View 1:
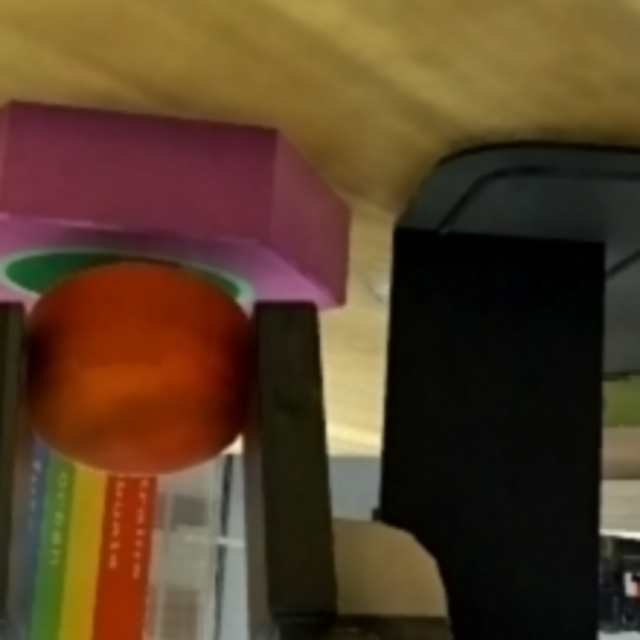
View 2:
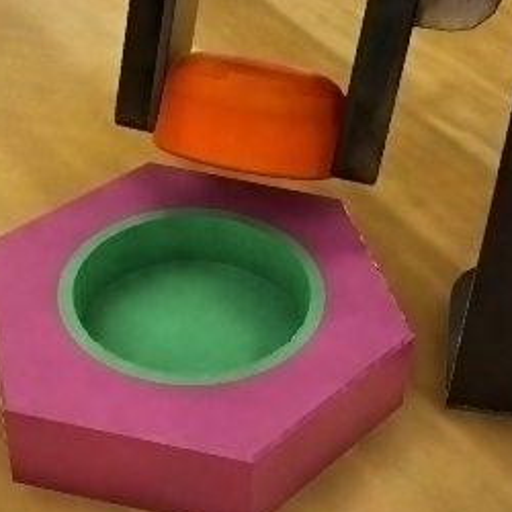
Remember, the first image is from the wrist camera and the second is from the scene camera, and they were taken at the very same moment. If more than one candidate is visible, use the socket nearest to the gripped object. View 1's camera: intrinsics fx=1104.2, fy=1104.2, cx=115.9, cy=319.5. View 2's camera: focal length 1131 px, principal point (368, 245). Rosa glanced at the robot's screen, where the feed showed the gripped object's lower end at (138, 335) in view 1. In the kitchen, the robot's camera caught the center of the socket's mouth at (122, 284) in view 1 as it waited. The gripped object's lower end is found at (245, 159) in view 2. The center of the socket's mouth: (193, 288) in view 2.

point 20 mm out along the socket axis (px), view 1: (109, 417)
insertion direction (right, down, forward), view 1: [0.09, -0.98, 0.20]
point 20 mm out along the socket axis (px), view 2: (195, 181)
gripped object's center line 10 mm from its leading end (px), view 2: (256, 96)
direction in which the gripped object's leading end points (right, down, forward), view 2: [-0.19, 0.96, 0.20]
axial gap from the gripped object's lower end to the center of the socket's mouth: 11.1 mm
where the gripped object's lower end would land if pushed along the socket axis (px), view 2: (242, 214)
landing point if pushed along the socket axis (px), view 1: (146, 253)
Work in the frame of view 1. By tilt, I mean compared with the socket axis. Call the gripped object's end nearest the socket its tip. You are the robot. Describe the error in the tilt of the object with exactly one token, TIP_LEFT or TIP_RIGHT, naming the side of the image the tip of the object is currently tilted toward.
TIP_LEFT
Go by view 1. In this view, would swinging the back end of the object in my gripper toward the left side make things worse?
No
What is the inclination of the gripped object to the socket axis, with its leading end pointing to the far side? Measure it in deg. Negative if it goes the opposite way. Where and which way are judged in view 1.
+28
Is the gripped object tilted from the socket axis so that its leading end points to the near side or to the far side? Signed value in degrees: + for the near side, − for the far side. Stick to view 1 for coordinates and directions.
-28
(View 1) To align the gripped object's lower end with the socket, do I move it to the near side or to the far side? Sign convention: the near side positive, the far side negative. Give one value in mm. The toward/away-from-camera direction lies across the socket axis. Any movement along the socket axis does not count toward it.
-19.5
